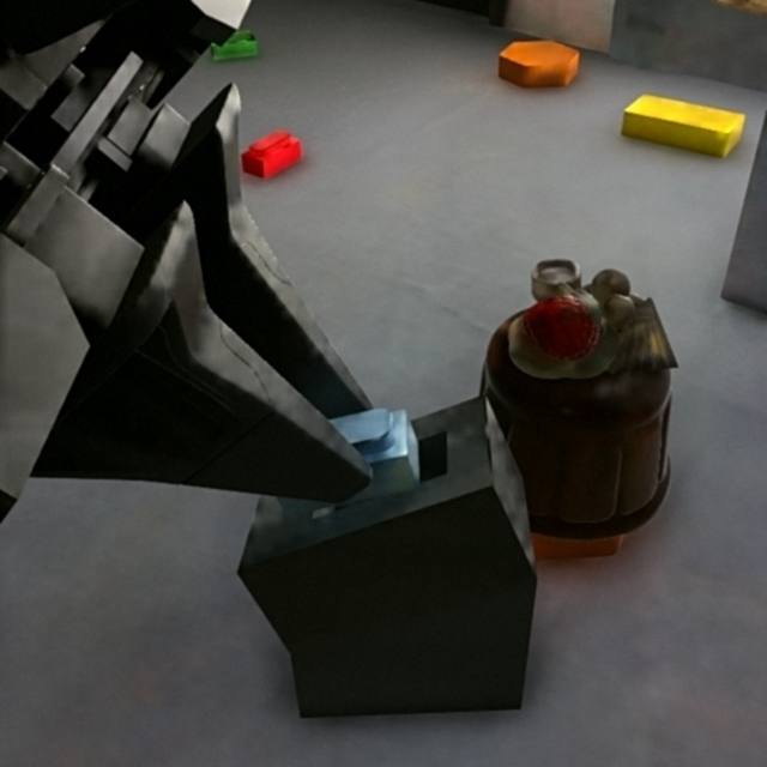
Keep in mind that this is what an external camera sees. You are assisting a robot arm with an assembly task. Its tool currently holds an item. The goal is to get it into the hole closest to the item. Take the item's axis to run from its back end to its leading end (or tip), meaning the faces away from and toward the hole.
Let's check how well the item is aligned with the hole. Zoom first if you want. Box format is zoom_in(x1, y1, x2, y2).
zoom_in(190, 300, 540, 650)
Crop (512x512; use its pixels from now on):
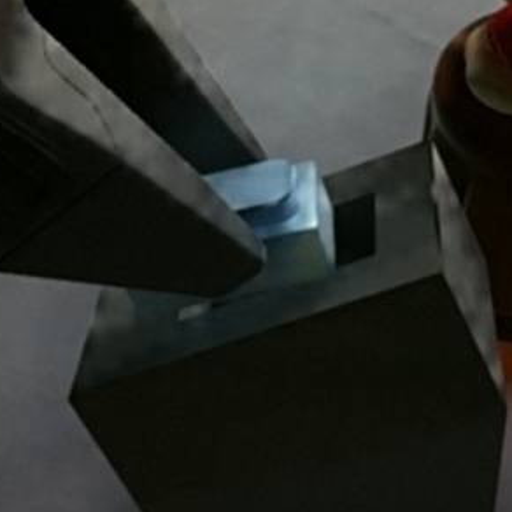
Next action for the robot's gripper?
Swing the item's back end 5° to the left and 11° further from the camera, pivoting on its leading end. Shift the item 6 mm to the right and 4 mm further from the camera. Then slide it straight in.
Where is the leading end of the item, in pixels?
(236, 261)
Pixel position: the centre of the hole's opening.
(278, 255)
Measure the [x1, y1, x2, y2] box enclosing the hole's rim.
[177, 191, 376, 321]
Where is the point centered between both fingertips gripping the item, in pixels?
(242, 228)
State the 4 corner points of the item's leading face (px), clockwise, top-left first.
(146, 248), (332, 206), (335, 276), (137, 318)
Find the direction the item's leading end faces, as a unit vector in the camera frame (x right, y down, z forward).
[0.28, 0.77, 0.57]
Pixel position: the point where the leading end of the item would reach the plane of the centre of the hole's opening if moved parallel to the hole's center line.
(249, 285)
